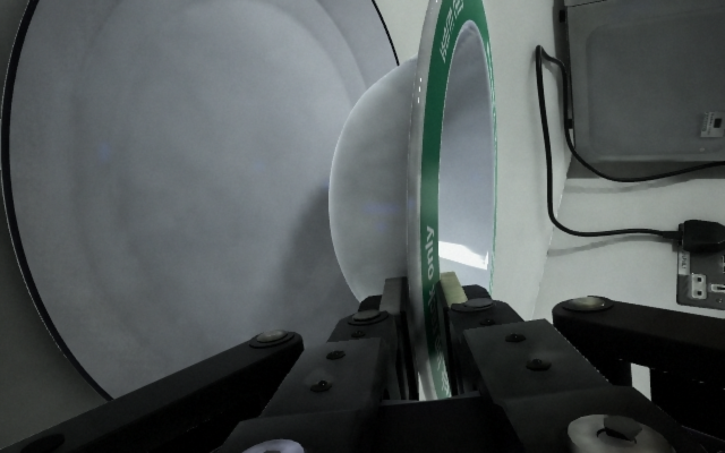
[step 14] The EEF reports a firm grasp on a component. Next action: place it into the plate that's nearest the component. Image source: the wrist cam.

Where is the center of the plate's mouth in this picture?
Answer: (303, 177)
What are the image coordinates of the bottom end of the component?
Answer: (365, 201)
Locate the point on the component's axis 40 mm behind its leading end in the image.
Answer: (460, 201)
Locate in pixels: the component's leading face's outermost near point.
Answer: (325, 202)
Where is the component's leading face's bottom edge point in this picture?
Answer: (365, 288)
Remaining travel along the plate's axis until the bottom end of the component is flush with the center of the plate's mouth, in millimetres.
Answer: 12.2 mm
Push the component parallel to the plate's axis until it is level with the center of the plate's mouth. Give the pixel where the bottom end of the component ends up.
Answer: (342, 200)
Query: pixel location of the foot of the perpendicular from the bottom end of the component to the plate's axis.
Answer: (328, 177)
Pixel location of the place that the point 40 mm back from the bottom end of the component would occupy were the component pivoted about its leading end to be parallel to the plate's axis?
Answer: (455, 203)
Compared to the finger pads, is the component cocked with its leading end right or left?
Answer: Left
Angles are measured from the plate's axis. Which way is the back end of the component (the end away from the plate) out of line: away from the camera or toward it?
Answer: Away from the camera
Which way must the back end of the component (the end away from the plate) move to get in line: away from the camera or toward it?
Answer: Toward it
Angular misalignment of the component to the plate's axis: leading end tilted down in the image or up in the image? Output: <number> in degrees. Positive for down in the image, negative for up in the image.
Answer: 1
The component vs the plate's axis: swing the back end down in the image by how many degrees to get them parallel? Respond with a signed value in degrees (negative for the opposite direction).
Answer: 1
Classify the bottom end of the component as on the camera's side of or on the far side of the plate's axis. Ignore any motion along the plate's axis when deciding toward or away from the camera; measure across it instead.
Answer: Far side
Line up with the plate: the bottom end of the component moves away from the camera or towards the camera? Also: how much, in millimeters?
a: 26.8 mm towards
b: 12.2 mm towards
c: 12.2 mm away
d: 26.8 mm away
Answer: a
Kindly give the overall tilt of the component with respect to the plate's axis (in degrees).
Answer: 10°
